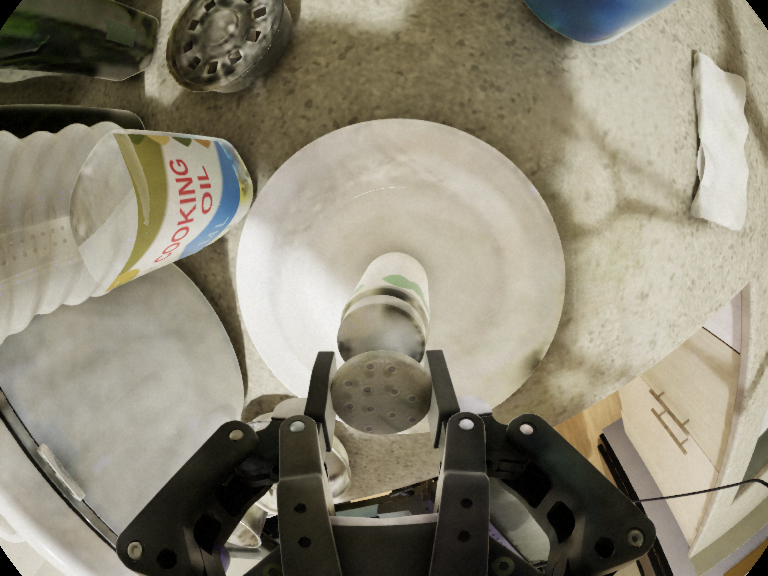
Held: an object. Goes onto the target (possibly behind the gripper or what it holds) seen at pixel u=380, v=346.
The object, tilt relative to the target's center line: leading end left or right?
left
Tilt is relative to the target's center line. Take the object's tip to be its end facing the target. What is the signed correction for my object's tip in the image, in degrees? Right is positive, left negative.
7°
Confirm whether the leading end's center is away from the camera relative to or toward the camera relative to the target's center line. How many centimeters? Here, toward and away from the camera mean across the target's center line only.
0.38 cm away
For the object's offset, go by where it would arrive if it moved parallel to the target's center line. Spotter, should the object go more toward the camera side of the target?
Yes
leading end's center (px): (381, 392)
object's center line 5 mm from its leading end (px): (381, 400)
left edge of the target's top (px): (336, 336)
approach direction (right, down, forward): [0.11, -0.32, 0.94]
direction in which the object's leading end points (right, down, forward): [-0.01, -0.34, 0.94]
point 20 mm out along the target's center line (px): (374, 370)
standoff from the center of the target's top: 2.79 cm
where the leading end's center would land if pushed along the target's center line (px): (388, 355)
